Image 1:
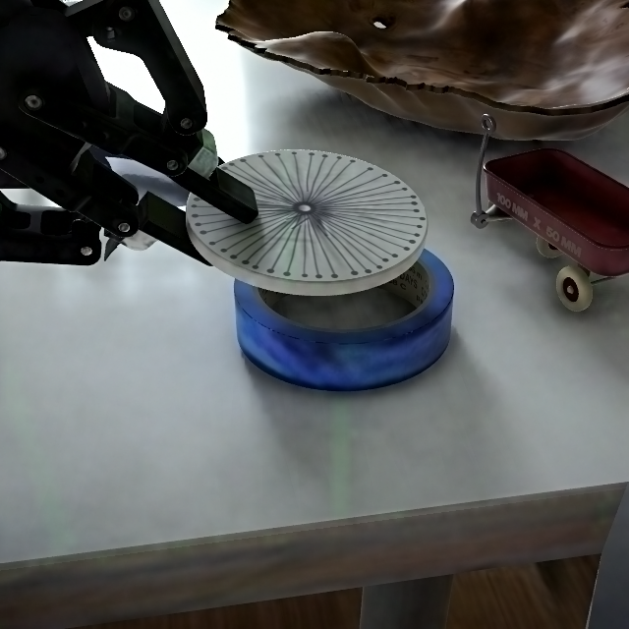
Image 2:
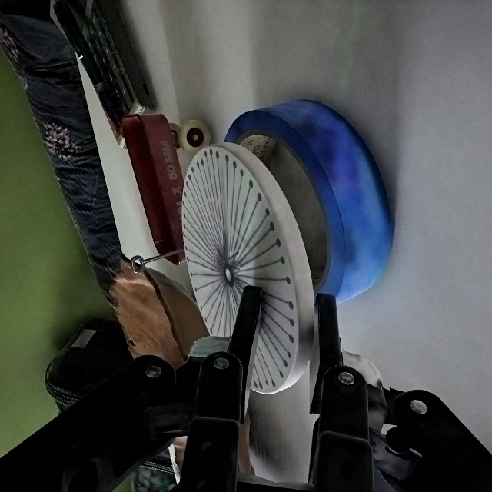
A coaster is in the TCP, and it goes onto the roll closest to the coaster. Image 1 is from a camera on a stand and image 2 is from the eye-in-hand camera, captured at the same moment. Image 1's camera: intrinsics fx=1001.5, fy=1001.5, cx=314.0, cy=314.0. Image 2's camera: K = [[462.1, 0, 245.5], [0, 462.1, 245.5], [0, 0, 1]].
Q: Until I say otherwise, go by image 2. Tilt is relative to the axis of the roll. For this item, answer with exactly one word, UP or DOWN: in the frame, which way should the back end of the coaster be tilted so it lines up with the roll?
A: DOWN
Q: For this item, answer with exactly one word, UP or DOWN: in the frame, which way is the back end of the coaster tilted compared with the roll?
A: UP
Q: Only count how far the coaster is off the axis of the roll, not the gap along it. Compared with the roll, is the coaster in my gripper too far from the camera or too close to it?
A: It's too close to the camera.
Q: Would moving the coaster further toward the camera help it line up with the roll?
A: No
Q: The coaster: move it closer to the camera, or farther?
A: Farther
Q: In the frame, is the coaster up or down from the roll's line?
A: It's down from the line in the frame.
